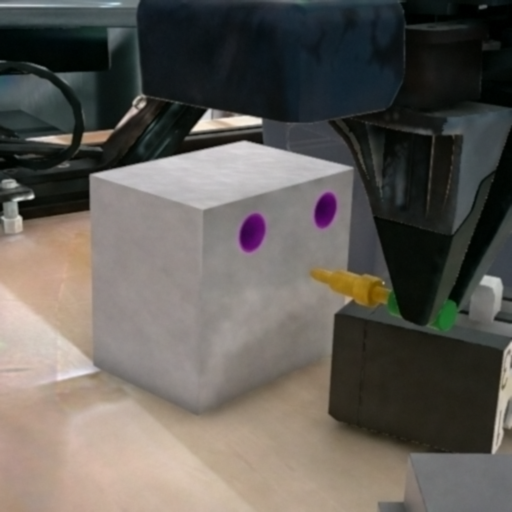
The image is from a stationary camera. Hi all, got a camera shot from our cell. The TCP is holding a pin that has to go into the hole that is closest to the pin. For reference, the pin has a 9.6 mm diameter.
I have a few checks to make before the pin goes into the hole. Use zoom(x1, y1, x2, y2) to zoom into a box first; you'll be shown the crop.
zoom(160, 100, 430, 370)
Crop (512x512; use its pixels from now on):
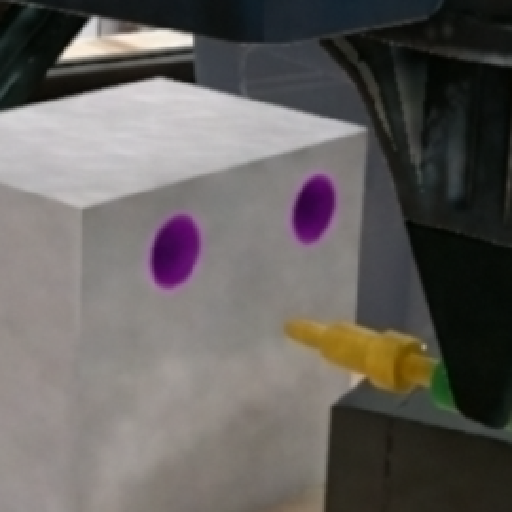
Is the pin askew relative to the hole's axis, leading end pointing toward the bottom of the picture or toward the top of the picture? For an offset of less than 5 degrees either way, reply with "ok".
ok
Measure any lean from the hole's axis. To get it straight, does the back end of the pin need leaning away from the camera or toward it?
Away from the camera
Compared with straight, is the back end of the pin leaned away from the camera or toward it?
Toward the camera
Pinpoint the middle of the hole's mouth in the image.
(175, 252)
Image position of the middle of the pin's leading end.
(287, 327)
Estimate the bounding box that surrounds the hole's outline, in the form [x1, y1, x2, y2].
[152, 219, 197, 284]
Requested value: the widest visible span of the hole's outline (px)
67 px
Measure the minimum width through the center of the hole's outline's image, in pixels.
42 px
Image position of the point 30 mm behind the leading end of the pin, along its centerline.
(419, 369)
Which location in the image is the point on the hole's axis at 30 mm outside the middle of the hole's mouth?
(302, 292)
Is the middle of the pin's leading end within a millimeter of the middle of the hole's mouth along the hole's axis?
no
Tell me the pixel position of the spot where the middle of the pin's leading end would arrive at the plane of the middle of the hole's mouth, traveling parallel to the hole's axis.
(168, 288)
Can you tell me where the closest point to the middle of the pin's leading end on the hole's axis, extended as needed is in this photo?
(295, 290)
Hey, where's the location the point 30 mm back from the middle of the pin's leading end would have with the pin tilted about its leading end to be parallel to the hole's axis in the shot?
(427, 373)
